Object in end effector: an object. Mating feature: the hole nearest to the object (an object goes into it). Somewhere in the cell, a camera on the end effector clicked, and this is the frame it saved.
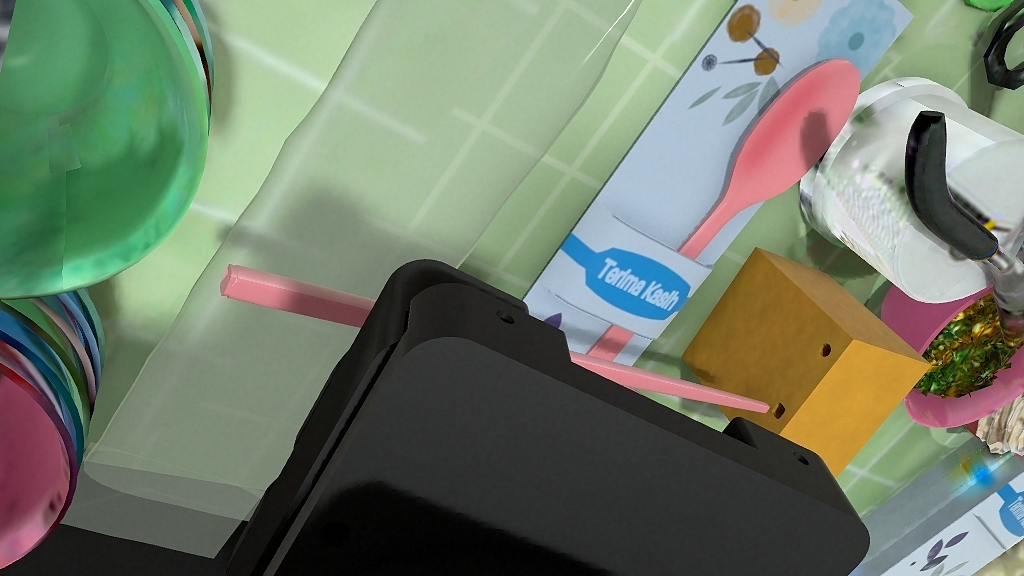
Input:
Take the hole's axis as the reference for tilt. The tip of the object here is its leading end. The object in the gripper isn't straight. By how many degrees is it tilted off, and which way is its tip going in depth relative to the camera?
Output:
7.6°, tip away from the camera
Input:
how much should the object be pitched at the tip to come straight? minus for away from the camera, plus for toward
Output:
+7.6°
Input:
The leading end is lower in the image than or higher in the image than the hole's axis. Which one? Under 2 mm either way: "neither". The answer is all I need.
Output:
neither
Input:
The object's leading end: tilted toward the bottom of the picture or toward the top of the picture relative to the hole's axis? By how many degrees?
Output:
up, 0.4°
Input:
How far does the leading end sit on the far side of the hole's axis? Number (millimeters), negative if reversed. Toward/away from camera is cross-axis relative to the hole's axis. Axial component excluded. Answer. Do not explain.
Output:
-3.5
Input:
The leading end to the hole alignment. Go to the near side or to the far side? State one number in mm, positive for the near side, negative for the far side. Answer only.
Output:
-3.5
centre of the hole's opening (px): [778, 410]
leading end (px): [765, 407]
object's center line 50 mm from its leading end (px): [667, 384]
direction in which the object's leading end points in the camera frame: [0.79, 0.23, 0.57]
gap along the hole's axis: 10.4 mm
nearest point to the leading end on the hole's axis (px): [757, 405]
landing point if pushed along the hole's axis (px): [786, 413]
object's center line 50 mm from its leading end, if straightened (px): [652, 379]
